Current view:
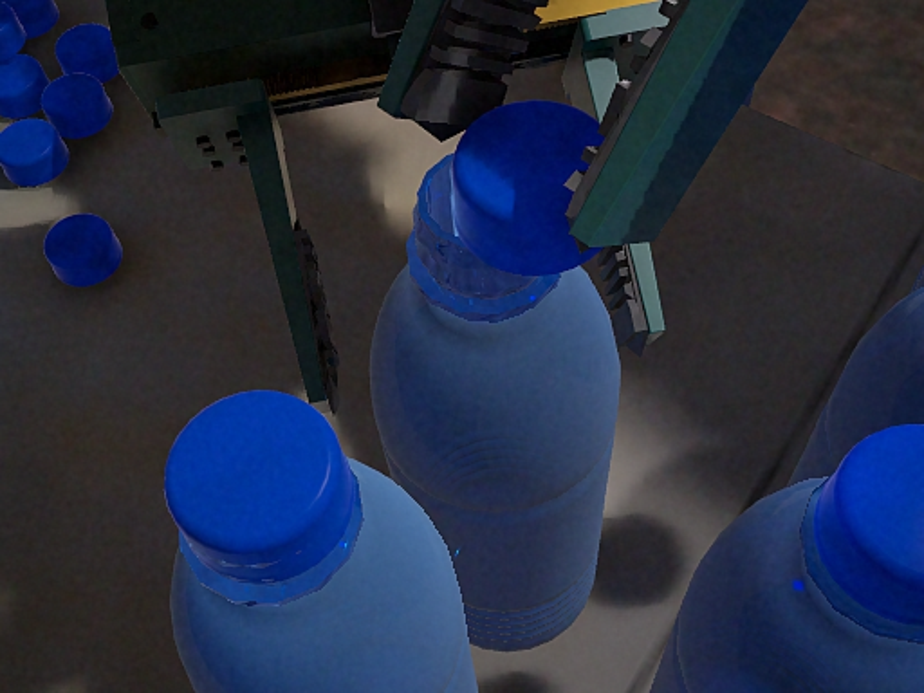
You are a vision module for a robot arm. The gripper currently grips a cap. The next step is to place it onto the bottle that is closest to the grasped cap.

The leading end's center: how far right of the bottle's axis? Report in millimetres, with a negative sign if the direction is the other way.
9.3
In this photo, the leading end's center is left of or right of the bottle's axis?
Right
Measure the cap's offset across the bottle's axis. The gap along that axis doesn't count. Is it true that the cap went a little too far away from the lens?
No
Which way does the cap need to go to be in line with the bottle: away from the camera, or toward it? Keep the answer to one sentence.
It needs to go away from the camera.
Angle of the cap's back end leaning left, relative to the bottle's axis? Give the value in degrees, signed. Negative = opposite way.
0
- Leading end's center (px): x=535, y=209
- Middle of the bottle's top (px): x=482, y=195
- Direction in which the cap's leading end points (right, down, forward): [0.06, 0.53, 0.84]
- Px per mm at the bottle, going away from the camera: 4.2
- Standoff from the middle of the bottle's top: 1.9 mm
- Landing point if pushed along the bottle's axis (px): x=535, y=216
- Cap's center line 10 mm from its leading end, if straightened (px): x=535, y=171
